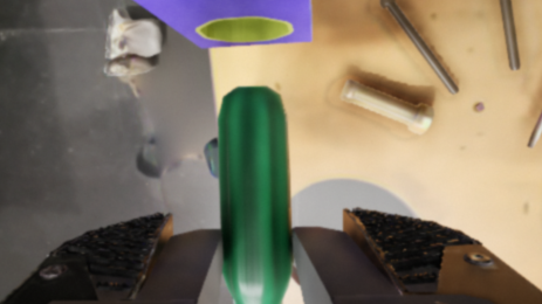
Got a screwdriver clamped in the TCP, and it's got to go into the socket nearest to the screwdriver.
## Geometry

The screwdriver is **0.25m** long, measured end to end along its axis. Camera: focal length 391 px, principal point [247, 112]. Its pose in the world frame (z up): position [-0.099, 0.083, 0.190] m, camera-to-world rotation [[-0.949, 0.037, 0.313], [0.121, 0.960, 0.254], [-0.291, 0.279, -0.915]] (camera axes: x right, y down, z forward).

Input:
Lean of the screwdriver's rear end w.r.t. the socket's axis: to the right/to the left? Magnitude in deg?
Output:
Right, 1 degree
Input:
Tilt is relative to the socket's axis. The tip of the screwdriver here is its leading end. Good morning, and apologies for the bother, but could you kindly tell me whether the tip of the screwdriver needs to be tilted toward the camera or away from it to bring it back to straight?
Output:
Away
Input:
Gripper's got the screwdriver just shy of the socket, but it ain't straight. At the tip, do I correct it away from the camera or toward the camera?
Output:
Away
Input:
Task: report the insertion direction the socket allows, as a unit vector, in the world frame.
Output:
[0.00, -0.95, -0.32]
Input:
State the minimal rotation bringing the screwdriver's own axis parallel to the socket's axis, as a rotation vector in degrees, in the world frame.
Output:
[7, -1, 2]
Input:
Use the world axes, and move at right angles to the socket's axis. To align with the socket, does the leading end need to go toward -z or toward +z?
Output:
+z
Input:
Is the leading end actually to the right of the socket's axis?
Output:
Yes
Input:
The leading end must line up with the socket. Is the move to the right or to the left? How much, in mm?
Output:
Left, 2 mm
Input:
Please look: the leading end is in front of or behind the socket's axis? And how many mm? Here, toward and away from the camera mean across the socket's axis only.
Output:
Behind, 7 mm
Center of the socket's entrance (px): [245, 31]
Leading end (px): [251, 86]
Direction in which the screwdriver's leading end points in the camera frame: [-0.03, -1.00, -0.08]
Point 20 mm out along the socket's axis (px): [246, 95]
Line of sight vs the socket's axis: 75 degrees
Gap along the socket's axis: 16 mm
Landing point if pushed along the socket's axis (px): [250, 36]
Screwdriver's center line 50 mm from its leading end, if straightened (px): [255, 241]
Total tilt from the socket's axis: 8 degrees
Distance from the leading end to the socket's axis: 8 mm
